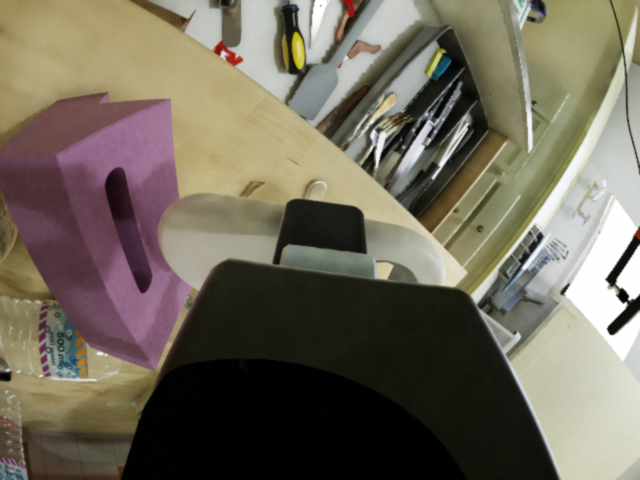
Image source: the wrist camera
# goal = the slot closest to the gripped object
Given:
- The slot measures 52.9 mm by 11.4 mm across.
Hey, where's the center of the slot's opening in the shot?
(130, 237)
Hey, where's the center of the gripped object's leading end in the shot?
(161, 242)
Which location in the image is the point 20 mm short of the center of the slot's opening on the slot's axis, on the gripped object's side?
(176, 245)
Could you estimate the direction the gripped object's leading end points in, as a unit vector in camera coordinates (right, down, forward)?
[-0.98, -0.18, 0.00]
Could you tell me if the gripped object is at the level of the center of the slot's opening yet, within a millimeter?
No
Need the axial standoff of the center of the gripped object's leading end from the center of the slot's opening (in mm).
8 mm
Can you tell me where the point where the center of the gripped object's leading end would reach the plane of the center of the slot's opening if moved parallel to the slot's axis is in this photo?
(144, 239)
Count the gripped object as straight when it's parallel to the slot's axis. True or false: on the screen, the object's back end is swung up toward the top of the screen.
False
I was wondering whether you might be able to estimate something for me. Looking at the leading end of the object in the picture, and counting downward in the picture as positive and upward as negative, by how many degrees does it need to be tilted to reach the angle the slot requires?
+2.8°
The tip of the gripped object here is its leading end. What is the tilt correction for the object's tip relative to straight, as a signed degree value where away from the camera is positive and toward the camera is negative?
-2.0°
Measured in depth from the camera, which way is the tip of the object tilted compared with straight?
Away from the camera
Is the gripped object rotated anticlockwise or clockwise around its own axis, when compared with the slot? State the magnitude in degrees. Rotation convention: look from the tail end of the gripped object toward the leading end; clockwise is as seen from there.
Anticlockwise, 6.0°
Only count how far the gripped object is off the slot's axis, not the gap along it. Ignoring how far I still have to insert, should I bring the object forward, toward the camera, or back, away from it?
I should bring it forward.
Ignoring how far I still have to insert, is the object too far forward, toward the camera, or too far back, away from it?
It's too far back.
